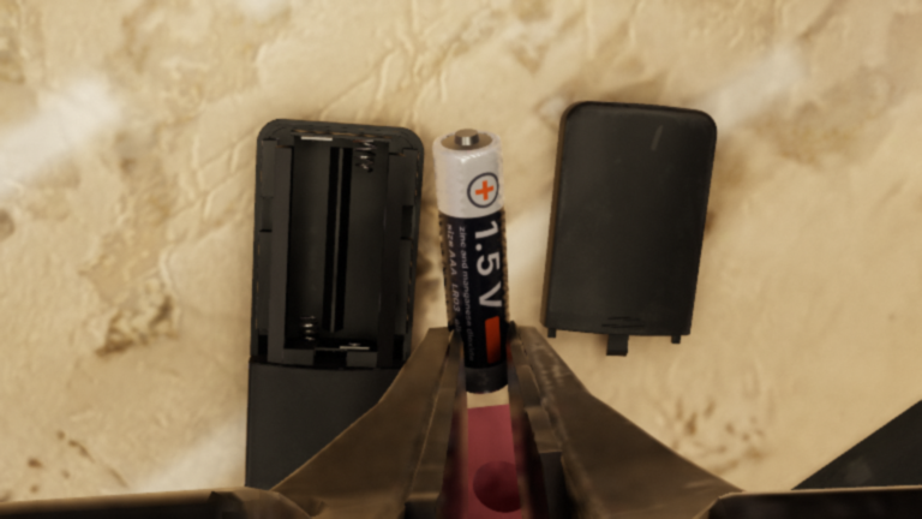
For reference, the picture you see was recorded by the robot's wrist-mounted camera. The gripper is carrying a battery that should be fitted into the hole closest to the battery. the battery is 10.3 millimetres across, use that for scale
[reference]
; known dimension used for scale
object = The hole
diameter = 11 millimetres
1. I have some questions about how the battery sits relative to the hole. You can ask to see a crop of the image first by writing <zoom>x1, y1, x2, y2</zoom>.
<zoom>270, 49, 740, 519</zoom>
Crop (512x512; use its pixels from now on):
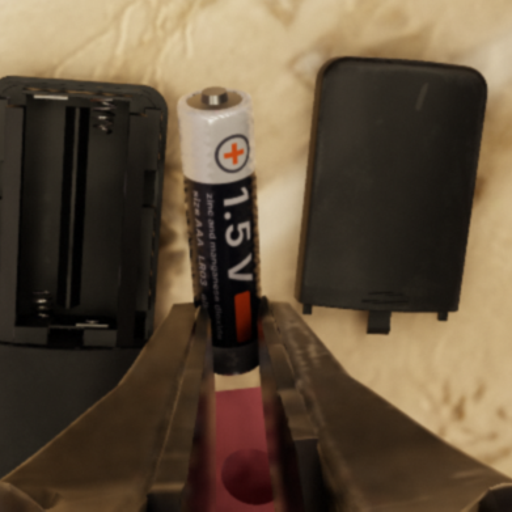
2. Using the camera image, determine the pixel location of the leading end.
(231, 357)
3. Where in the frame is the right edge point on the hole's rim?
(284, 485)
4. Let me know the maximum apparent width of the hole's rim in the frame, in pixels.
65
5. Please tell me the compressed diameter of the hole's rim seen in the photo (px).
54
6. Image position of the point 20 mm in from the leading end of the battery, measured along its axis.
(224, 246)
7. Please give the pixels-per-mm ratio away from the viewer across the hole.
5.0
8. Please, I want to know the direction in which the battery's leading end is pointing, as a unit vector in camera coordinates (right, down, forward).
[0.06, 0.87, 0.48]
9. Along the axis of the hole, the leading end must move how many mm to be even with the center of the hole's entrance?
24 mm
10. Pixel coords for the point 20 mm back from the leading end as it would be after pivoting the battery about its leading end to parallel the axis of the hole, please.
(253, 267)
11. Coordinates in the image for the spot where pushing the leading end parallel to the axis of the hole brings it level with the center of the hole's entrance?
(210, 445)
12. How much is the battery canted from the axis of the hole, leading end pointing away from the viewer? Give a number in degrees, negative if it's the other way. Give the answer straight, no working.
-11
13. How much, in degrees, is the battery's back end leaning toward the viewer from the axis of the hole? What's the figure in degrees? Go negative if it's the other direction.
-11
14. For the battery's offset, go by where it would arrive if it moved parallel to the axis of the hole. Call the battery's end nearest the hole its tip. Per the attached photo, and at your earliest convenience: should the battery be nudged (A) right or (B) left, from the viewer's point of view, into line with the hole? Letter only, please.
A
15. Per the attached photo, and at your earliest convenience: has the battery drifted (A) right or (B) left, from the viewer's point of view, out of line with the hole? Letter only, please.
B
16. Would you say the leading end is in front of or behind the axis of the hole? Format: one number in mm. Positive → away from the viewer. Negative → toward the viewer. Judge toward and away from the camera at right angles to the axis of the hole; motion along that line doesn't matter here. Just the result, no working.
4
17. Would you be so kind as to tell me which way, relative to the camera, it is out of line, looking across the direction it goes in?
Away from the camera
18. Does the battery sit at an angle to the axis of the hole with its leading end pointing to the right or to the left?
right
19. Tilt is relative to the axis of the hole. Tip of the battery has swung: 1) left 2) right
2
